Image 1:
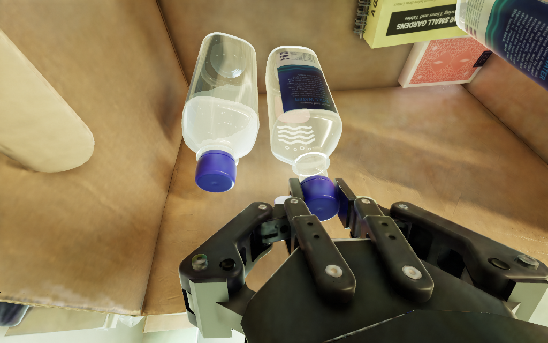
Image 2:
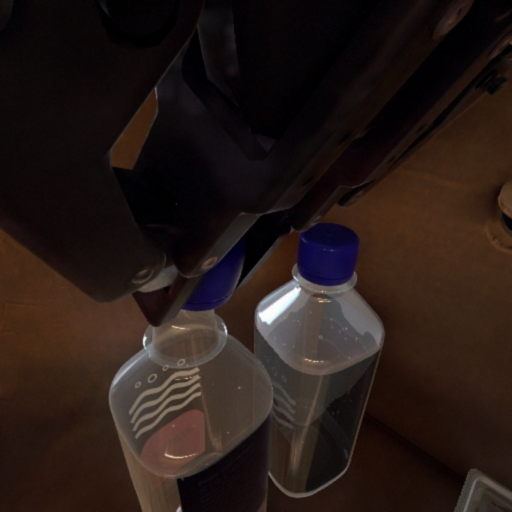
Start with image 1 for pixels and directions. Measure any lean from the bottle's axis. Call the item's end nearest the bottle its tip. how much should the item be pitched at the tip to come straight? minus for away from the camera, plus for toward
+14.2°
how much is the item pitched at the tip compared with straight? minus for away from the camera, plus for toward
-14.2°
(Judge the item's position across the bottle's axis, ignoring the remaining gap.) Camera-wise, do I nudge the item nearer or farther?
farther
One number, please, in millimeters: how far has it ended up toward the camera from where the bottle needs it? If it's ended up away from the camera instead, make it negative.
+6.2 mm
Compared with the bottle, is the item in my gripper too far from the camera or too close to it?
It's too close to the camera.
